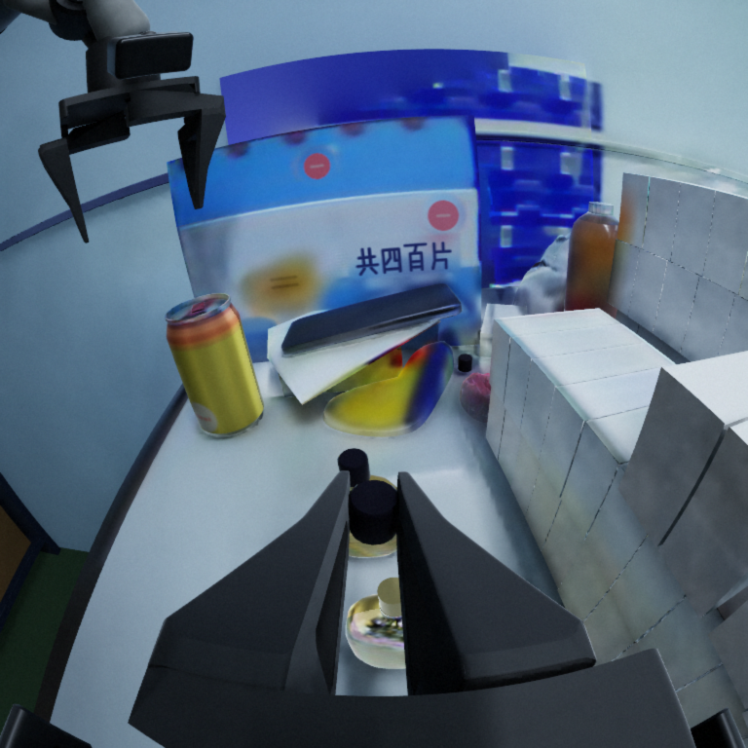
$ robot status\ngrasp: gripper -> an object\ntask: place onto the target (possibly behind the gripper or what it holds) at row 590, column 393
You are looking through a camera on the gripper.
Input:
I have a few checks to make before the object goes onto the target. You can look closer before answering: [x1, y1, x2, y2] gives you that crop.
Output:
[320, 460, 480, 620]
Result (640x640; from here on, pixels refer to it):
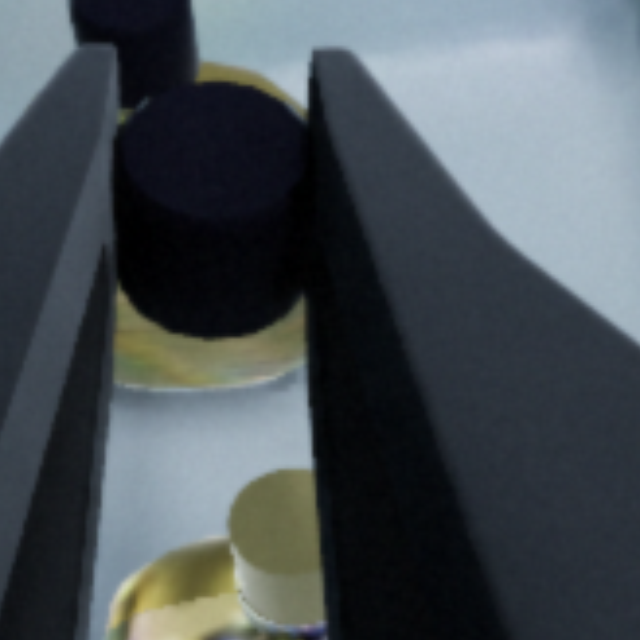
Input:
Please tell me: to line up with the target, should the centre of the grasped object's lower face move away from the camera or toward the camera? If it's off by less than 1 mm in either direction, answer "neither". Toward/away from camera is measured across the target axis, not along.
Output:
Toward
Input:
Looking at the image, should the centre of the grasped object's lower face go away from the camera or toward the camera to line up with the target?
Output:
Toward
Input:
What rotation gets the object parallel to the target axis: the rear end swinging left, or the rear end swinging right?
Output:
Left
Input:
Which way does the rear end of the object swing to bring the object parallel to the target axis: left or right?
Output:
Left
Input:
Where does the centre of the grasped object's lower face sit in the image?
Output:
x=213, y=264
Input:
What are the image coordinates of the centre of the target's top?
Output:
x=291, y=520
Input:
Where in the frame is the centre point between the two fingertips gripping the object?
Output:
x=213, y=108
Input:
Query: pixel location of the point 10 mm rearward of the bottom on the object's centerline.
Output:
x=215, y=182
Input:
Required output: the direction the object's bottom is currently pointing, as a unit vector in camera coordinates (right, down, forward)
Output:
[-0.01, 0.86, 0.51]
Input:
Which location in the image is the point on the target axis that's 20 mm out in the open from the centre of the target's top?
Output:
x=275, y=411
